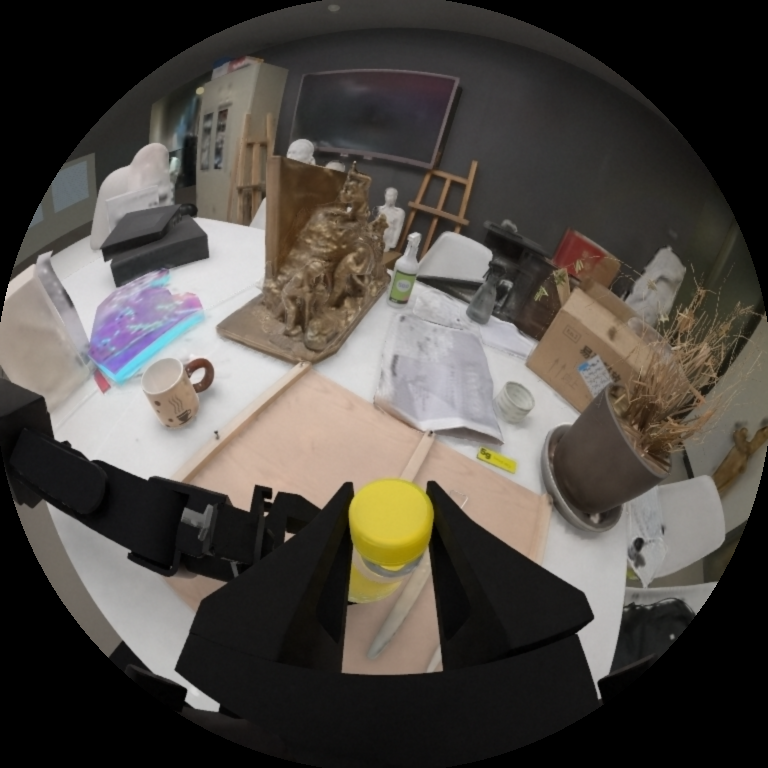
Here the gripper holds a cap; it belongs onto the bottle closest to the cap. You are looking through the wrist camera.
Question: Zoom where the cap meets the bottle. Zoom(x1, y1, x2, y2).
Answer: zoom(310, 460, 460, 610)
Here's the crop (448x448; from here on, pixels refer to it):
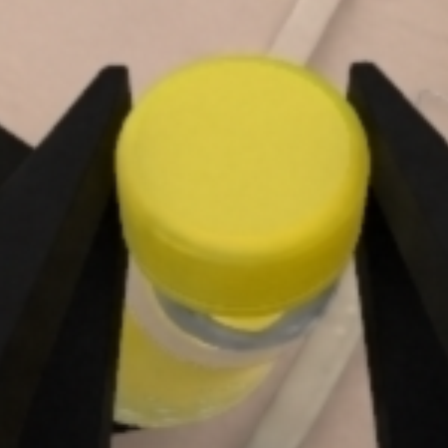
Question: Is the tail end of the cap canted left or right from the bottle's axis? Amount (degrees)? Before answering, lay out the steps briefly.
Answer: Leading end at (241, 214)
10 mm back along its center line: (242, 178)
If it were straight, that would be at (260, 198)
The difference has a component of 17.0 px left
At about 8.02 px/mm, that's 17.0 / 8.02 = 2.1 mm
Its tail end leans asin(2.1 / 10) = 12° that way, so its leading end points right
=> Left, 12°
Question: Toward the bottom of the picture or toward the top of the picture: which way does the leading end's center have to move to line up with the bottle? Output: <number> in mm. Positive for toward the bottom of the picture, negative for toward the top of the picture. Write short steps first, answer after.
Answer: Leading end at (241, 214), bottle at (254, 256)
Gap along the axis ≈ 6.5 mm
Pushed straight on, it lands at (230, 223)
Its miss has a component of 31.6 px toward the top of the picture
Scale that way ≈ 6.76 px/mm
Offset = 31.6 / 6.76 = 4.7 mm
=> 4.7
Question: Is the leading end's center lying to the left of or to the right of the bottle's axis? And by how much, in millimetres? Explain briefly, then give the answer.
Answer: Leading end at (241, 214), bottle at (254, 256)
Gap along the axis ≈ 6.5 mm
Pushed straight on, it lands at (230, 223)
Its miss has a component of 23.6 px left
Scale that way ≈ 7.07 px/mm
Offset = 23.6 / 7.07 = 3.3 mm
=> Left, 3.3 mm
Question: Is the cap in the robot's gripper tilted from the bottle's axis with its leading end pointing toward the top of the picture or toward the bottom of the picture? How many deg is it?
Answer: Down, 16°
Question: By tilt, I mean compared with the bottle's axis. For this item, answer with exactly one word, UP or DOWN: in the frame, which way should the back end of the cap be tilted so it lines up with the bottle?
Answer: DOWN
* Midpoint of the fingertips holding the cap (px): (239, 97)
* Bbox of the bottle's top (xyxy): [163, 172, 340, 342]
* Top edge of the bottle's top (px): (253, 171)
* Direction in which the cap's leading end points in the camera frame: [0.01, 0.86, 0.51]
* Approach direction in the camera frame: [-0.21, 0.67, 0.71]
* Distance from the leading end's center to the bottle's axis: 5.7 mm
